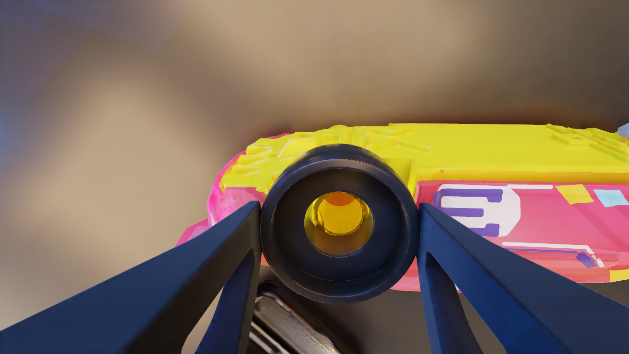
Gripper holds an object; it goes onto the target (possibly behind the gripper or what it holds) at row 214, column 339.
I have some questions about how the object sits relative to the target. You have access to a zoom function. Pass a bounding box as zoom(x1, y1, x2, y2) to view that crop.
zoom(230, 90, 420, 280)
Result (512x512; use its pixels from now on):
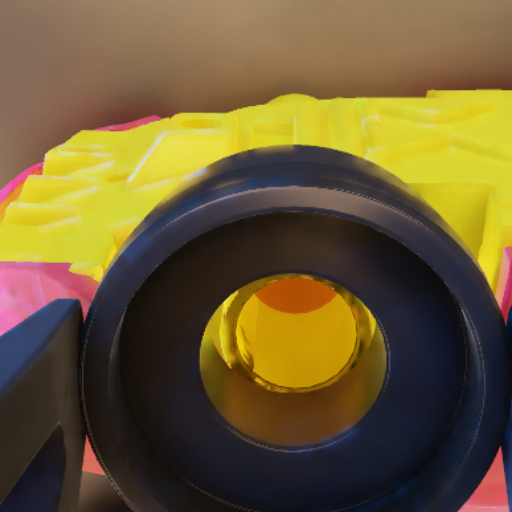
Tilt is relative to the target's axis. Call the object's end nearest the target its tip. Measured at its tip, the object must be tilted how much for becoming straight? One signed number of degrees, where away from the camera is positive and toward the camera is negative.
-2°
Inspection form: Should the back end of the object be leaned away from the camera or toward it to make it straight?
The back end should be leaned 2° away from the camera.
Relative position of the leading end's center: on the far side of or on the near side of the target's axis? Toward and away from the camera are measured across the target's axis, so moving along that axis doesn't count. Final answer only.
near side
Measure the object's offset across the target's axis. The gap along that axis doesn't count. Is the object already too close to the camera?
Yes
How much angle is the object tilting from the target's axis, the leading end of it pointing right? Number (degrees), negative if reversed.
0
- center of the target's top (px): (296, 337)
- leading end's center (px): (291, 314)
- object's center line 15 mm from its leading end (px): (292, 362)
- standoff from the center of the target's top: 3.5 mm
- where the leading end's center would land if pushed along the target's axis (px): (291, 303)
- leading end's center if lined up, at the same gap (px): (296, 348)
